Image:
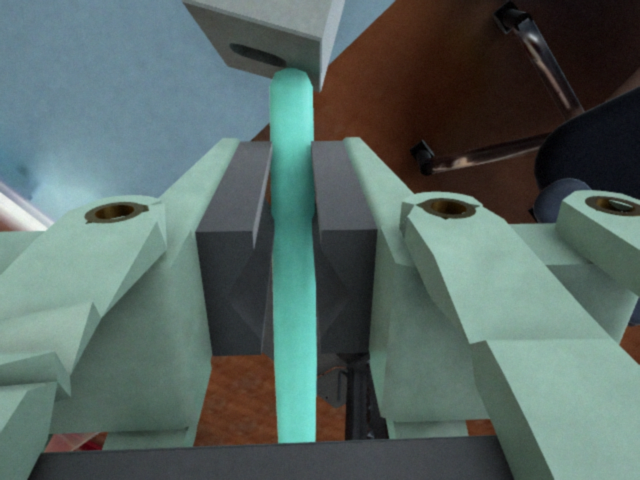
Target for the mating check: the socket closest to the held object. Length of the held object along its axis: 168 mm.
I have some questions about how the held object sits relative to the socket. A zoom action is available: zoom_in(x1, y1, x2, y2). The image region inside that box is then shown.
zoom_in(170, 0, 390, 220)
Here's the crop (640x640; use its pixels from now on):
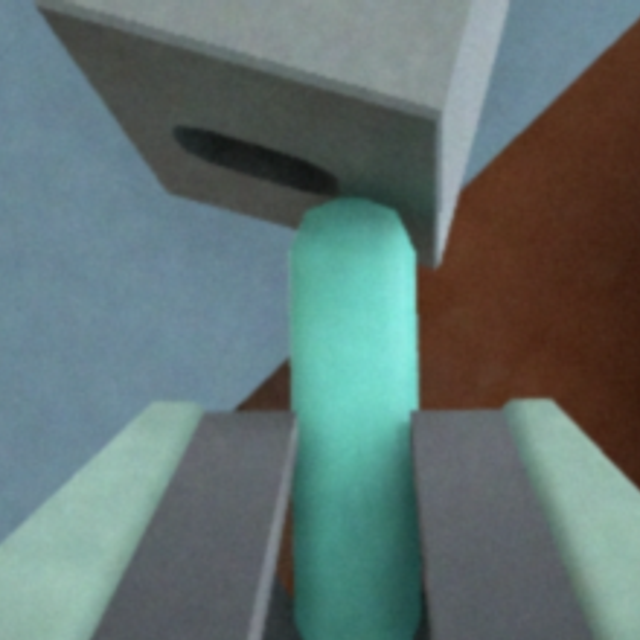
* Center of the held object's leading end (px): (351, 201)
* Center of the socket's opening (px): (257, 162)
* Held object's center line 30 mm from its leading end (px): (356, 569)
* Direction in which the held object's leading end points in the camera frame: [0.00, -0.99, -0.14]
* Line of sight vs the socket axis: 75 degrees
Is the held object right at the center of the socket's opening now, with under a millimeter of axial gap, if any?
Yes
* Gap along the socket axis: 1 mm
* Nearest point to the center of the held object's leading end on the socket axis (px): (254, 173)
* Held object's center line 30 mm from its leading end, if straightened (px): (259, 556)
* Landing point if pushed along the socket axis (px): (354, 190)
